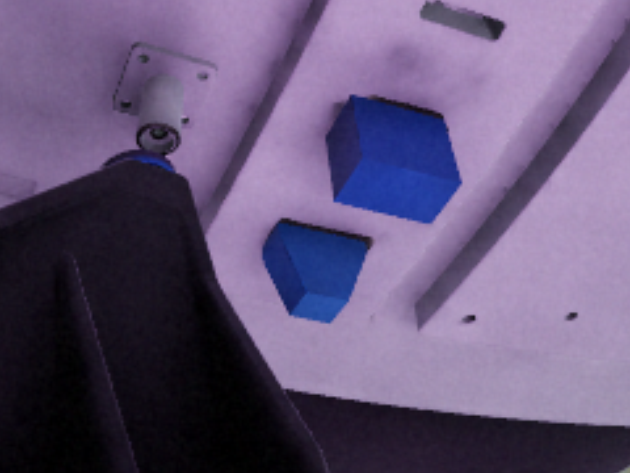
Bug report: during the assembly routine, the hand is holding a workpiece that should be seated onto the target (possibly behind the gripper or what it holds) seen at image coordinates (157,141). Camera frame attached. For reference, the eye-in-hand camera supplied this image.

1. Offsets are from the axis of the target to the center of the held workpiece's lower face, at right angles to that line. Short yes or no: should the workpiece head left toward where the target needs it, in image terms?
No

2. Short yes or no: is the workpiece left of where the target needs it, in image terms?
Yes

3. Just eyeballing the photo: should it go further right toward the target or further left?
It should go further right.

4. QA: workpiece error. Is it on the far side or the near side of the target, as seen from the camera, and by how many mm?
Far side, 3.1 mm

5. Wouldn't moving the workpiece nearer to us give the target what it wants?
Yes

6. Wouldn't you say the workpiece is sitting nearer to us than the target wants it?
No

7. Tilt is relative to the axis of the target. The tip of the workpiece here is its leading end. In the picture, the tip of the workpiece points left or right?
left
